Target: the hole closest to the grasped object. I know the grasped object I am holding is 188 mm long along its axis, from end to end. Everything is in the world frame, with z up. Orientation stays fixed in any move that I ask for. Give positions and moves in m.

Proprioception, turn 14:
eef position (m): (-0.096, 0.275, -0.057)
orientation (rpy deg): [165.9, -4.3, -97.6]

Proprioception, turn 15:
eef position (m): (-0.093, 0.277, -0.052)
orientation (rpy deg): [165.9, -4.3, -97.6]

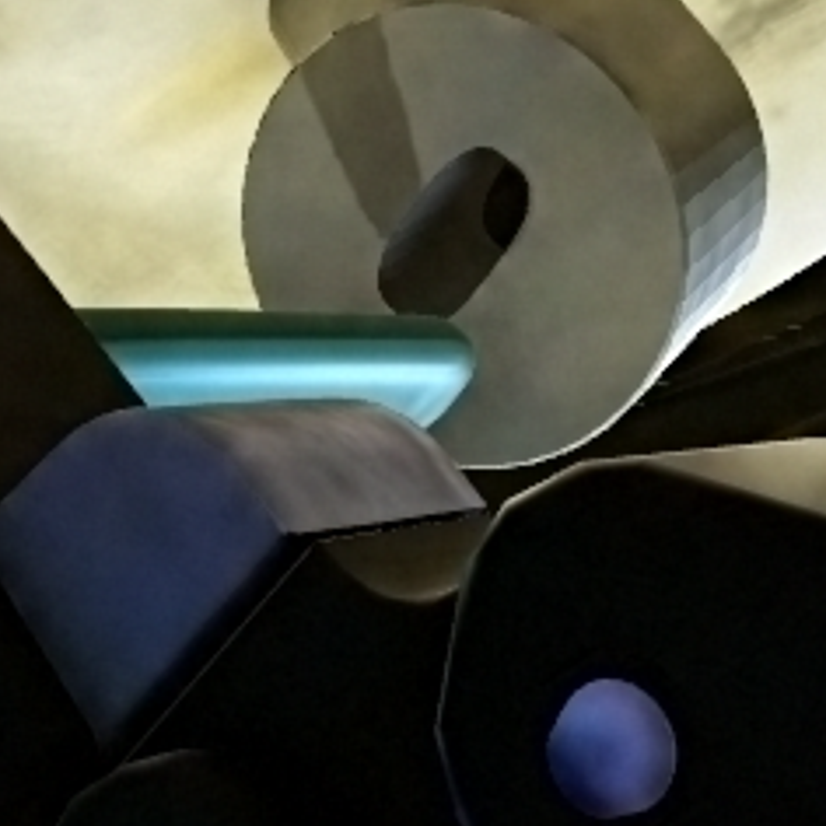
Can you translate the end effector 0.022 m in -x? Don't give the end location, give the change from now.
(-0.022, 0.000, 0.000)
